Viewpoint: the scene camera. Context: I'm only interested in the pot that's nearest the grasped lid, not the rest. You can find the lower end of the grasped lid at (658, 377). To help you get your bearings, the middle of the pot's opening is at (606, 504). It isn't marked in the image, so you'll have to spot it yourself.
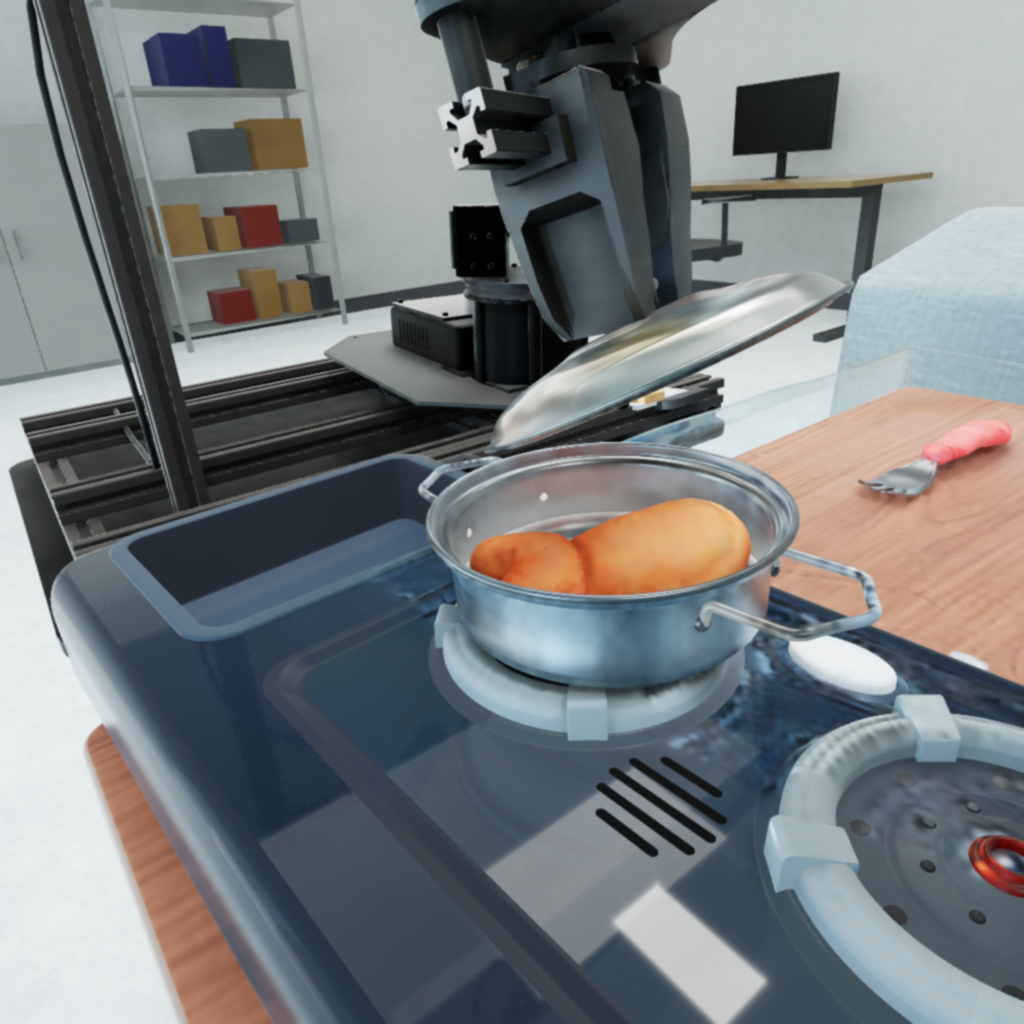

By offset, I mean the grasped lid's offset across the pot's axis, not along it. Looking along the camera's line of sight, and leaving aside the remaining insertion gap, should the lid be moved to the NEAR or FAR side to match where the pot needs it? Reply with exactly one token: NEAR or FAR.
FAR
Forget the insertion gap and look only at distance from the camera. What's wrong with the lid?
Too close to the camera.
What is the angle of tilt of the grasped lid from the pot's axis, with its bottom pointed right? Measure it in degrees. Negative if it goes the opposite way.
+24
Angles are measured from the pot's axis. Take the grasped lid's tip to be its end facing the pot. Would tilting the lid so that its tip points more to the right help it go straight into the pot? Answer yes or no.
no
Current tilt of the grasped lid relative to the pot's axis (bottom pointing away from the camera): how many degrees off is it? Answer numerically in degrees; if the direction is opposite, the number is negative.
-12
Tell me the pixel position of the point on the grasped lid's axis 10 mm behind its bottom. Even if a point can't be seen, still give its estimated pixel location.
(643, 340)
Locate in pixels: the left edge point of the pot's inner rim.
(436, 503)
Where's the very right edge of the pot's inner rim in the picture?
(789, 506)
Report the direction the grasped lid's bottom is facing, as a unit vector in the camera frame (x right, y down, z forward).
[0.42, 0.90, 0.14]
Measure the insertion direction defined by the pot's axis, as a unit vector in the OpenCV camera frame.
[0.06, 0.91, 0.42]
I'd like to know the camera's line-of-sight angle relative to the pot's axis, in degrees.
66°
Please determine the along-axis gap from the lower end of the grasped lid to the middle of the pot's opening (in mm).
37 mm
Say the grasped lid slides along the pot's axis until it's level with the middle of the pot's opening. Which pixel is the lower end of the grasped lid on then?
(655, 510)
